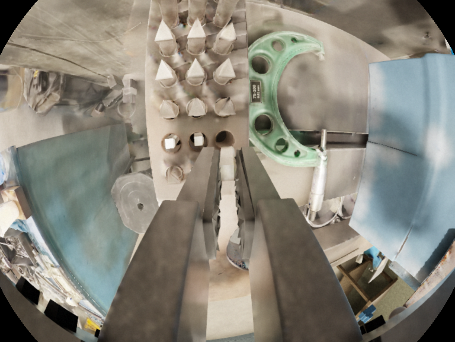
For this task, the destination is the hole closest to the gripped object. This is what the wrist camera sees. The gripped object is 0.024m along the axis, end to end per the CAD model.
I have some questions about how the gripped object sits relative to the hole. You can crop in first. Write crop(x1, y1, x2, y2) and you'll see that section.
crop(190, 100, 290, 200)
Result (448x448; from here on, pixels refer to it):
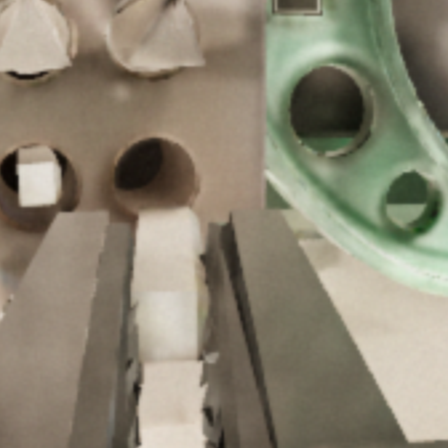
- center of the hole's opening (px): (155, 178)
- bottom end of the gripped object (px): (169, 233)
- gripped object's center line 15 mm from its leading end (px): (169, 286)
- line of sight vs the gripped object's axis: 18.0°
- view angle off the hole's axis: 12.4°

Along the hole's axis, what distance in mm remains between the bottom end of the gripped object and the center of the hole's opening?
Can't tell exactly when looking along the axis: probably 24 to 36 mm. A side view would settle it.
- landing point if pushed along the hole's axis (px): (130, 192)
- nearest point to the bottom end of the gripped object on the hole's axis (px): (202, 215)

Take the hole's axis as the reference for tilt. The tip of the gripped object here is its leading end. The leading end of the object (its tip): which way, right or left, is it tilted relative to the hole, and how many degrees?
Right, 10.4°

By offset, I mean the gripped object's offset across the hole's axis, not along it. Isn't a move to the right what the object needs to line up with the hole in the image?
Yes

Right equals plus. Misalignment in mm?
-3.6 mm

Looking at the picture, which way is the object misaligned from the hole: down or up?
Down

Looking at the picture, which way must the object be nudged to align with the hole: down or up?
Up

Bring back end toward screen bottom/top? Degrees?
Toward screen top, 6.3°

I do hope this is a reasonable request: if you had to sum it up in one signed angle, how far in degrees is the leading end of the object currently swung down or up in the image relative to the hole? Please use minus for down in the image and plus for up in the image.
+6.3°
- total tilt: 12.2°
